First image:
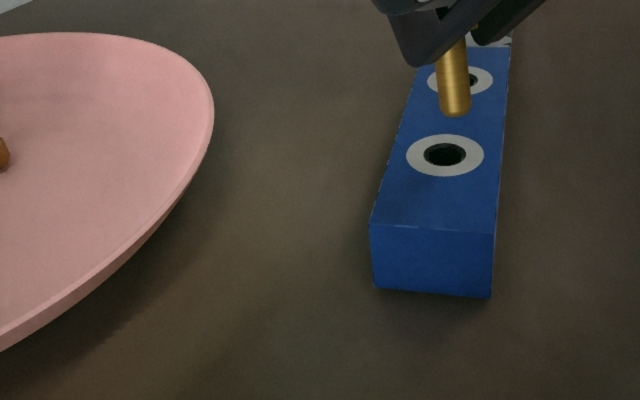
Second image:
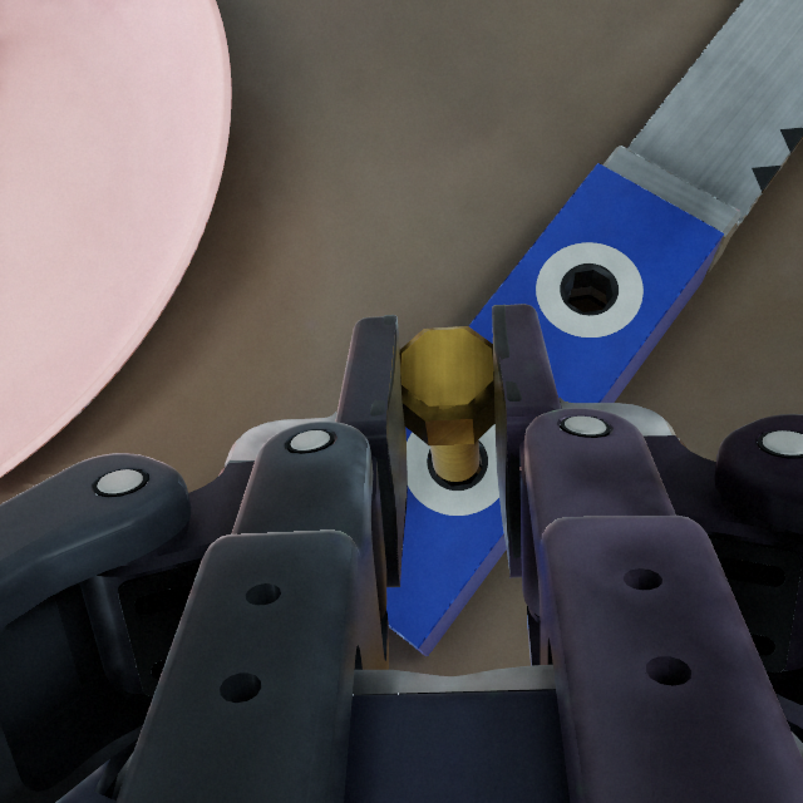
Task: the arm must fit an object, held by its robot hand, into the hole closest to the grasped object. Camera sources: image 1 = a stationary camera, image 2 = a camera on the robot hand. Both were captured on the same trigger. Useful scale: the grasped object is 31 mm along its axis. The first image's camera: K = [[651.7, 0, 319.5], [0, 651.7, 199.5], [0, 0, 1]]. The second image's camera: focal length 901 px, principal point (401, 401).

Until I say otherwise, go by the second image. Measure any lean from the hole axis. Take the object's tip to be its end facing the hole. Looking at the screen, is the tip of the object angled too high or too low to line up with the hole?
Too low

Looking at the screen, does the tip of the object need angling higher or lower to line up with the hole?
Higher

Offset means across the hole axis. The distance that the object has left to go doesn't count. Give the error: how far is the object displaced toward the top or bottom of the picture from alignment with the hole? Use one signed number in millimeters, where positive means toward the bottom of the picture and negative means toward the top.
+5.1 mm

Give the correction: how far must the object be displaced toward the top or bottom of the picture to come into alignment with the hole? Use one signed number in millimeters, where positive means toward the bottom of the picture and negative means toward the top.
-5.1 mm

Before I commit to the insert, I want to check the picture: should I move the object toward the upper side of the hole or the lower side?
Move it toward the upper side in the picture.
